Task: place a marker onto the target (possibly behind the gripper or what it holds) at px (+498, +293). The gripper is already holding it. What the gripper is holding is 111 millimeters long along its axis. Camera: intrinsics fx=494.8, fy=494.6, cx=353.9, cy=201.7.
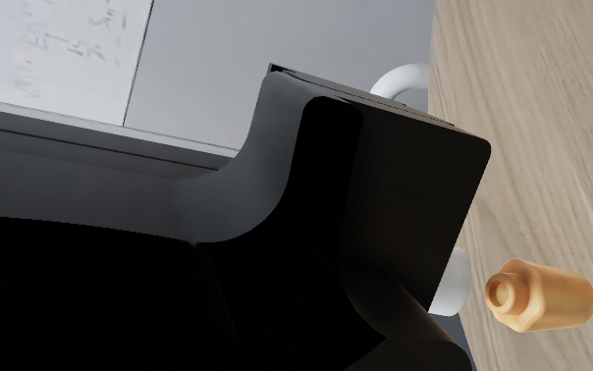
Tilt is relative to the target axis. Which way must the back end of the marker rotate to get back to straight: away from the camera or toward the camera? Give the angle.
Toward the camera, 10°
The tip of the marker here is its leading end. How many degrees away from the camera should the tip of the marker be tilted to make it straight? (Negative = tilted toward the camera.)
10°
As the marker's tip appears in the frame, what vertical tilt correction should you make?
Tip tilted up
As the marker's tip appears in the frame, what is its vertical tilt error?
Tip tilted down
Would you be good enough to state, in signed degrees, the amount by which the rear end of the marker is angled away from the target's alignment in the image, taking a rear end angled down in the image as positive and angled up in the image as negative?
-6°
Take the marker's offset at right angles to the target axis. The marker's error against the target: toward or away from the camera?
Away
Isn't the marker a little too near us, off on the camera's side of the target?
No
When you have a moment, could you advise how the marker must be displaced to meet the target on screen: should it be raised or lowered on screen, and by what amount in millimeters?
Lowered, 2 mm
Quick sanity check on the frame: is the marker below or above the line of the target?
Above
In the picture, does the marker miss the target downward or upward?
It misses upward in the picture.
